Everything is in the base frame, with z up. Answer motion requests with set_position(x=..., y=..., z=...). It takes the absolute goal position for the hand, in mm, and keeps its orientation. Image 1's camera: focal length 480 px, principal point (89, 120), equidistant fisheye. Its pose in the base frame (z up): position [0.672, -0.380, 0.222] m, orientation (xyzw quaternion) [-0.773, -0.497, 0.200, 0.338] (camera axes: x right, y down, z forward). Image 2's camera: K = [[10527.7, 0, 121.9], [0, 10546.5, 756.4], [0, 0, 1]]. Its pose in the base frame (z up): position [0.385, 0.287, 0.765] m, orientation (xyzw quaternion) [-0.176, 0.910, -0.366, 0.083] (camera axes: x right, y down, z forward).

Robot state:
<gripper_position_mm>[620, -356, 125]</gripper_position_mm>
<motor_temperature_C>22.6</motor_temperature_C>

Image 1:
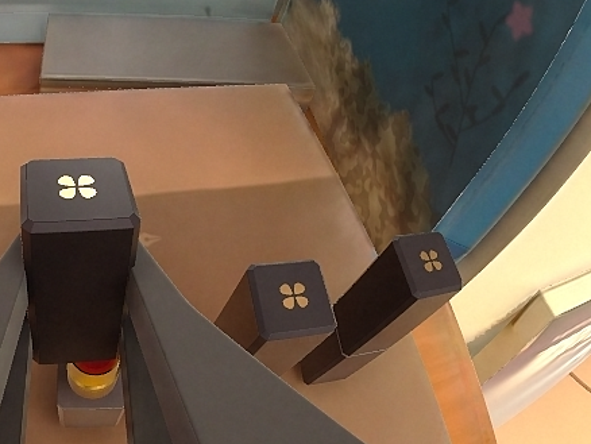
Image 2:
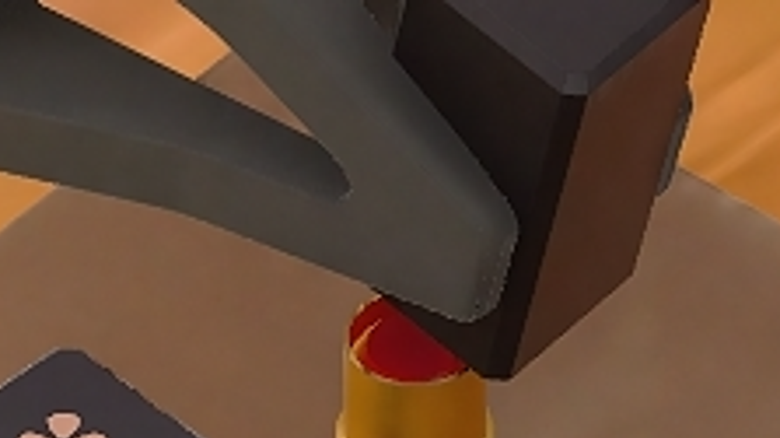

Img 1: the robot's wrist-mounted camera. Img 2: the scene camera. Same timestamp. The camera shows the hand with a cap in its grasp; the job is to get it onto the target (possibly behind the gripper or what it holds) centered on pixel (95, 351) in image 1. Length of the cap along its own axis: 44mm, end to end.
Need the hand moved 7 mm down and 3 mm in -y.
set_position(x=620, y=-359, z=118)
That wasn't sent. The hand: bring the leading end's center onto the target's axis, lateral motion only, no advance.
set_position(x=626, y=-352, z=125)
